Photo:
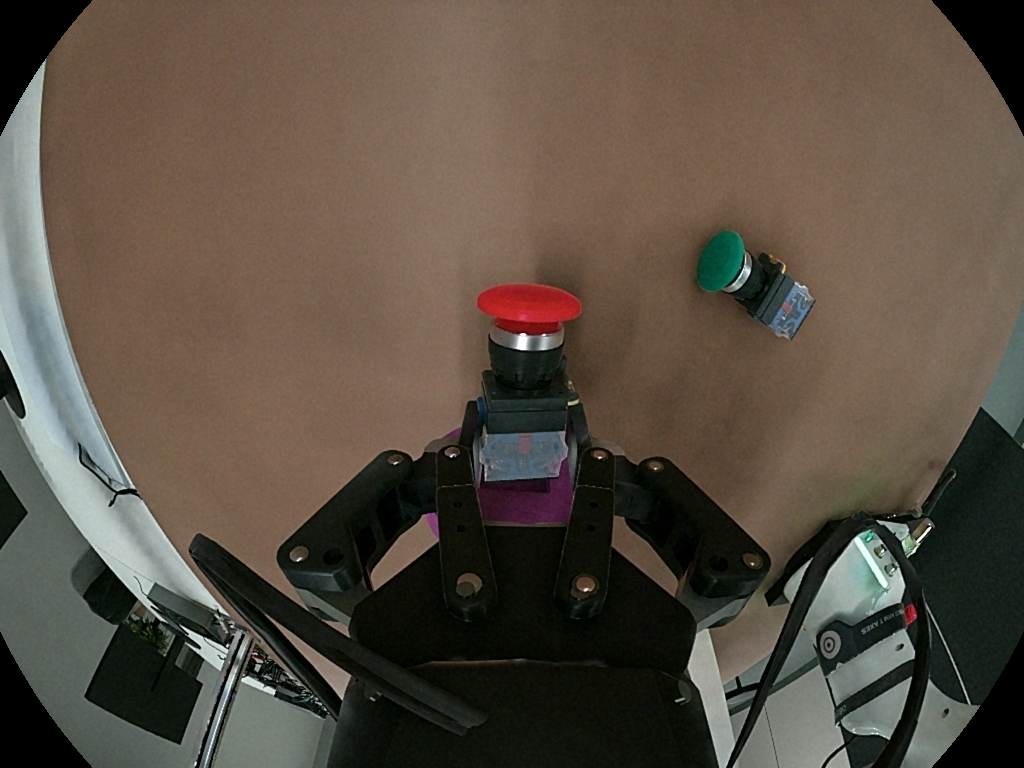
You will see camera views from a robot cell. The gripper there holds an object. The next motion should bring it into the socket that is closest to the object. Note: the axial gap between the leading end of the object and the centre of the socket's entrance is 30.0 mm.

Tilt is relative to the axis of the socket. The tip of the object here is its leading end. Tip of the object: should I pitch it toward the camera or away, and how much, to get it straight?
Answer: Away, 4°
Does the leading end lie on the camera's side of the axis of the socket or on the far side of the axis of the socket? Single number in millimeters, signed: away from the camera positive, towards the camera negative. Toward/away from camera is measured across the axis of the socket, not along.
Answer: -26.5
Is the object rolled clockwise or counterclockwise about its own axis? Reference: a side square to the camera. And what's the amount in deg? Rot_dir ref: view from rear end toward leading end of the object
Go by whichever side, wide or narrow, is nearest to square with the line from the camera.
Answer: Counterclockwise, 13 degrees
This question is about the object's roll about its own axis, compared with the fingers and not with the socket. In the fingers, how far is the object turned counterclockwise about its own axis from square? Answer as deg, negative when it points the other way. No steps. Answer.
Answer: 11
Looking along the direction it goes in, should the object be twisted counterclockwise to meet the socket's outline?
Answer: No.
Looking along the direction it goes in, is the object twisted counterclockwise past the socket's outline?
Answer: Yes.
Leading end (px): [516, 463]
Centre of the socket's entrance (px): [514, 471]
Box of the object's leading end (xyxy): [478, 444, 557, 485]
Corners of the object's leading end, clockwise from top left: [478, 447], [543, 444], [557, 481], [484, 485]
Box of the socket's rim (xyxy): [477, 451, 550, 493]
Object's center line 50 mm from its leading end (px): [524, 363]
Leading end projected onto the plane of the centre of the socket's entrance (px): [512, 506]
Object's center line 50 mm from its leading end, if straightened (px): [525, 367]
